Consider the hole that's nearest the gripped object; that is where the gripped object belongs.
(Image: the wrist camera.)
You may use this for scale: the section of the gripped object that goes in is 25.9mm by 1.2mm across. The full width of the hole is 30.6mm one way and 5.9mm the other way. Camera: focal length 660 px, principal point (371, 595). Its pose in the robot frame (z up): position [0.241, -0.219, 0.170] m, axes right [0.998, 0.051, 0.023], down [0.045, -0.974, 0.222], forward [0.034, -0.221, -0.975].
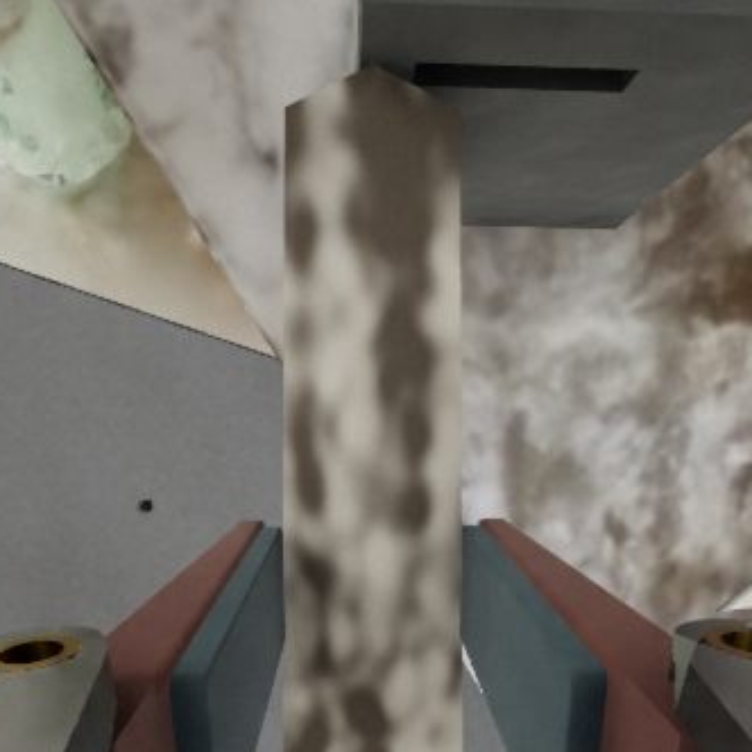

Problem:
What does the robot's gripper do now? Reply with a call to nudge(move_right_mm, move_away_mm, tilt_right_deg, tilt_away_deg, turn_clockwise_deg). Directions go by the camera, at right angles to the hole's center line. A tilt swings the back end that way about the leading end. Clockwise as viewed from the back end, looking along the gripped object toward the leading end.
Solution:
nudge(20.7, 4.8, 0, -5, 1)
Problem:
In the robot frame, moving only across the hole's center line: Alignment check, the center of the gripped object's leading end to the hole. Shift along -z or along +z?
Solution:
-z
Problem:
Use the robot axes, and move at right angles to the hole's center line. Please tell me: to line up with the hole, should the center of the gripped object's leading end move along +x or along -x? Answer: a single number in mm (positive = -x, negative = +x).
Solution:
-21
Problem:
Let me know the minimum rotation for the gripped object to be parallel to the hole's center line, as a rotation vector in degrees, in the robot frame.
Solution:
[-5, 0, -1]
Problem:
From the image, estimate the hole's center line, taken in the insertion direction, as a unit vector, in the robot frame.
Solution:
[-0.04, 1.00, 0.00]
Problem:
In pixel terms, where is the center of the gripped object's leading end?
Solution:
(372, 66)
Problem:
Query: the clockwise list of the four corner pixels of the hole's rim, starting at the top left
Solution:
(416, 62), (639, 69), (622, 92), (411, 85)
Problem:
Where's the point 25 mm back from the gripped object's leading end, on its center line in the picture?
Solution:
(372, 269)
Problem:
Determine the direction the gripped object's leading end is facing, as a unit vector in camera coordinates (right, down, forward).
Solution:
[0.00, -0.95, -0.30]
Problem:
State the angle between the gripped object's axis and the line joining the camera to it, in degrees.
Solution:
69
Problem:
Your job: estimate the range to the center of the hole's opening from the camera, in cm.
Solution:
11.9 cm
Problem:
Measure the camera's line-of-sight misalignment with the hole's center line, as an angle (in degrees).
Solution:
65
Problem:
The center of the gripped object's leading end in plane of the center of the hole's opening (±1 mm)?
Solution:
yes
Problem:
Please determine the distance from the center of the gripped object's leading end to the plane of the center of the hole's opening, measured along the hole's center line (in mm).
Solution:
0
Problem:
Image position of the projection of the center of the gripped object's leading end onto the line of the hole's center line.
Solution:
(522, 79)
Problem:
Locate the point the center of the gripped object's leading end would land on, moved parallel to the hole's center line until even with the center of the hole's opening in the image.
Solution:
(372, 64)
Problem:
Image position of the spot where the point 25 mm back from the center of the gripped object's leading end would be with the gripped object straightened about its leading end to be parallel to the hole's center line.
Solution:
(370, 266)
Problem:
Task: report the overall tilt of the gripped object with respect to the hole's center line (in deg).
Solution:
5
